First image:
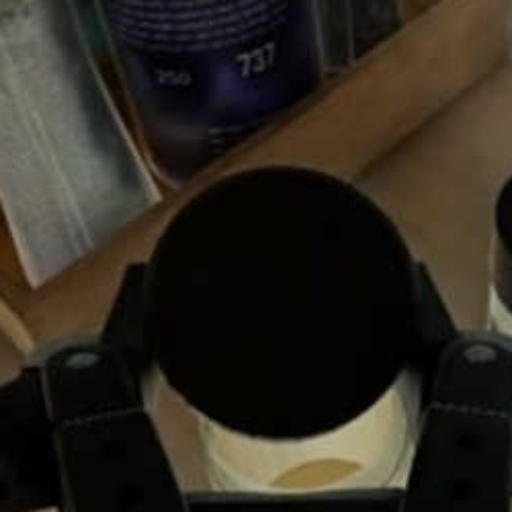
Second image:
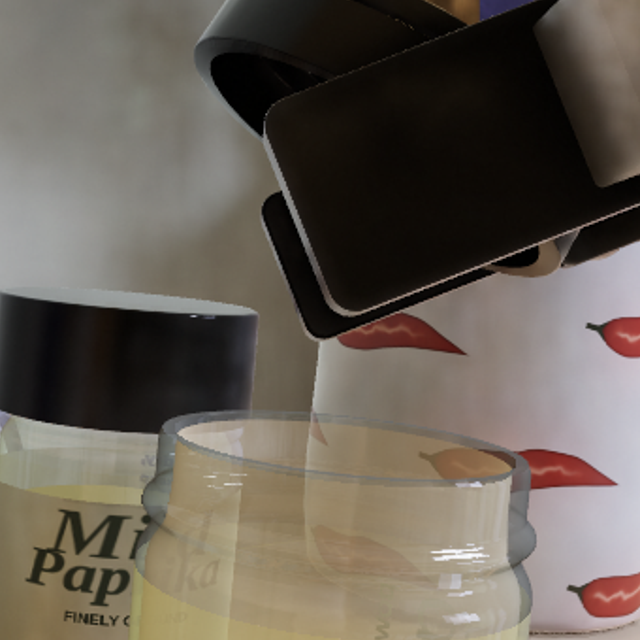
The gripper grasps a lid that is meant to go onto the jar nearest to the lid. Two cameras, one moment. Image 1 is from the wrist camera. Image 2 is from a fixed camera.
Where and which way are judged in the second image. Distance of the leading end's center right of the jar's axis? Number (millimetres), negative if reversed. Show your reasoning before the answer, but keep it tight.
Leading end at (369,165), jar at (343,440)
Gap along the axis ≈ 33.3 mm
Pushed straight on, it lands at (341,440)
Its miss has a component of 1.6 px left
Scale that way ≈ 8.26 px/mm
Offset = 1.6 / 8.26 = 0.2 mm
So: -0.2

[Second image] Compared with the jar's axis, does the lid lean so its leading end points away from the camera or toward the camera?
Toward

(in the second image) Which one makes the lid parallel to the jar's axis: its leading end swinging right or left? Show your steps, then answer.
Leading end at (369,165)
10 mm back along its center line: (413,95)
If it were straight, that would be at (378,80)
The difference has a component of 36.4 px right
At about 8.46 px/mm, that's 36.4 / 8.46 = 4.3 mm
Its back end leans asin(4.3 / 10) = 25° that way, so its leading end points left
So: Right
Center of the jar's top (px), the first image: (299,399)
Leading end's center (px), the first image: (280,306)
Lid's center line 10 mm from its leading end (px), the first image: (282,296)
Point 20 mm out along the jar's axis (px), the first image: (288,347)
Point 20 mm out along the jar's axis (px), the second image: (360,276)
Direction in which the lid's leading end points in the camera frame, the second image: [-0.53, 0.85, -0.06]
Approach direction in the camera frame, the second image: [-0.09, 0.99, 0.09]
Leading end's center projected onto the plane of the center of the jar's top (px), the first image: (299,398)
